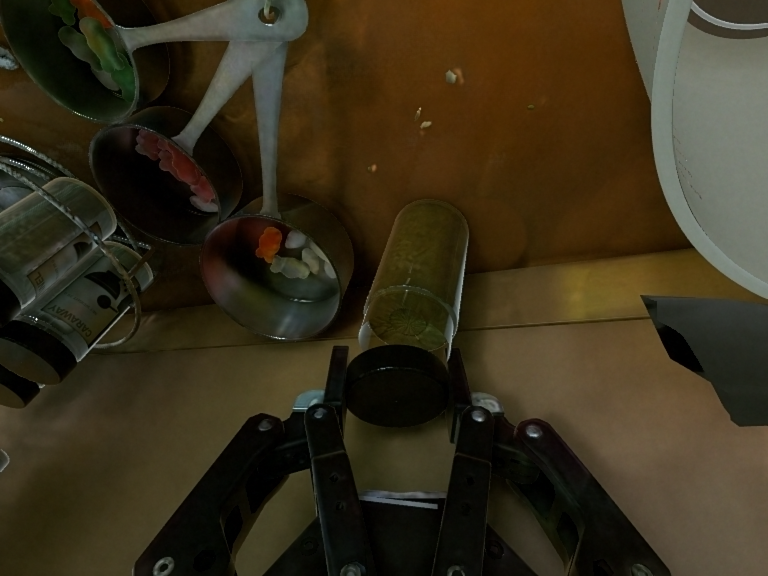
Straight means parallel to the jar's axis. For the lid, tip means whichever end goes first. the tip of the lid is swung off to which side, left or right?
left
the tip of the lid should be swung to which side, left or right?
right
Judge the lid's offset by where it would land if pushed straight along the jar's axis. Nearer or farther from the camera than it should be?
farther
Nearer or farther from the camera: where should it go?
nearer
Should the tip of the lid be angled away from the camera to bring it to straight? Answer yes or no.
no
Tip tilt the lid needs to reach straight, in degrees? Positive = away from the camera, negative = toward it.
-2.3°
